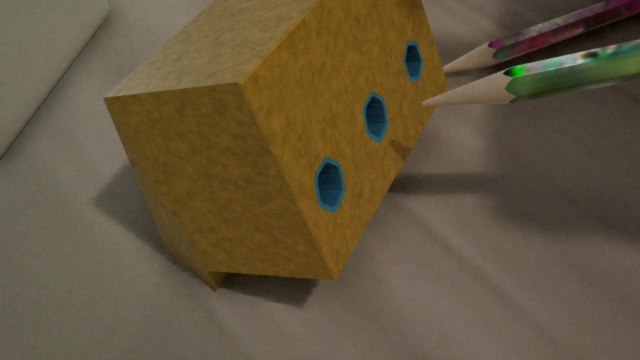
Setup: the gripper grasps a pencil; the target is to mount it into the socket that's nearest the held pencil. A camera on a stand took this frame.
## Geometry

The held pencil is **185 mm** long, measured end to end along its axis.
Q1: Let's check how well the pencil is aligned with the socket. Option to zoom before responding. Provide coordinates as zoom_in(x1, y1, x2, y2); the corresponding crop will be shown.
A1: zoom_in(270, 0, 550, 280)
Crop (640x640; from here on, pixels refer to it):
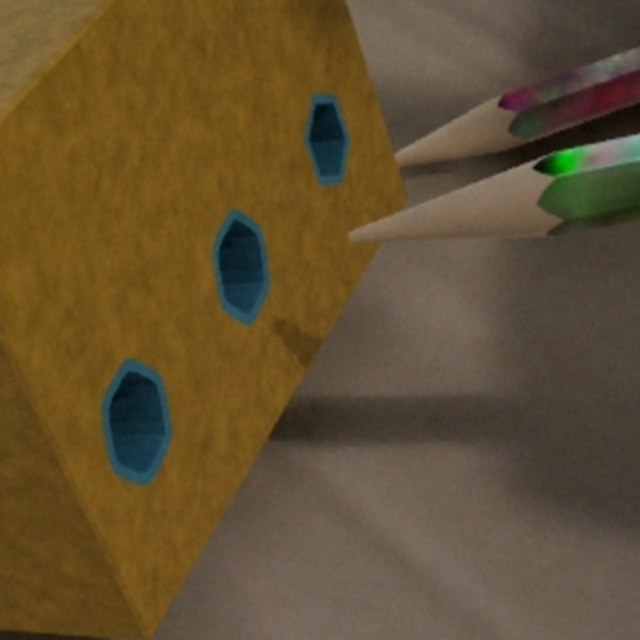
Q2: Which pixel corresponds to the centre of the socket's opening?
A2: x=241, y=267
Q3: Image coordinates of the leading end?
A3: x=350, y=237
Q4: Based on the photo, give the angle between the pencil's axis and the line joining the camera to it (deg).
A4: 76 degrees
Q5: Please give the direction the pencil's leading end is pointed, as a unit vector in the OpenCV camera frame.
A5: [-0.91, 0.16, 0.39]
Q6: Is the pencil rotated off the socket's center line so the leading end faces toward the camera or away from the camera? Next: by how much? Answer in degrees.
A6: toward, 11 degrees
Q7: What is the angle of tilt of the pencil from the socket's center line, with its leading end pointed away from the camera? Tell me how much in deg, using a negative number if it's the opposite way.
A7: -11
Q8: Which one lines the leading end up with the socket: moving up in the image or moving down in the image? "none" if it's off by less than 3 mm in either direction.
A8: none
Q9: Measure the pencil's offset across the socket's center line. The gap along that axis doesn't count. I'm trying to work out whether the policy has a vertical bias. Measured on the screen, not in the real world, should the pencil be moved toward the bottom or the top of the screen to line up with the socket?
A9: Bottom
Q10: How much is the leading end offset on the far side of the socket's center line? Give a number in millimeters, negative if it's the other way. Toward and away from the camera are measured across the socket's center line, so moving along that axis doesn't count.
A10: -4.5
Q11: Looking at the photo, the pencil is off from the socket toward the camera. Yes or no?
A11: Yes
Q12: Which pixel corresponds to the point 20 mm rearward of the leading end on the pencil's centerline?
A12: x=564, y=193
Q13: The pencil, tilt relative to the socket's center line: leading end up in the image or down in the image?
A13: down
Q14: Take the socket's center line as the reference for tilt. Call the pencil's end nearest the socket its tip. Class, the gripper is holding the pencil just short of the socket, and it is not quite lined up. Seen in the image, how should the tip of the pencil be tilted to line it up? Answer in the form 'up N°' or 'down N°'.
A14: up 7°
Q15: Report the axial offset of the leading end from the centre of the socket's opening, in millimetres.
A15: 14.4 mm
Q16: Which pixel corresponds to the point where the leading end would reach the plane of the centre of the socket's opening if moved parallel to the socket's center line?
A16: x=218, y=248
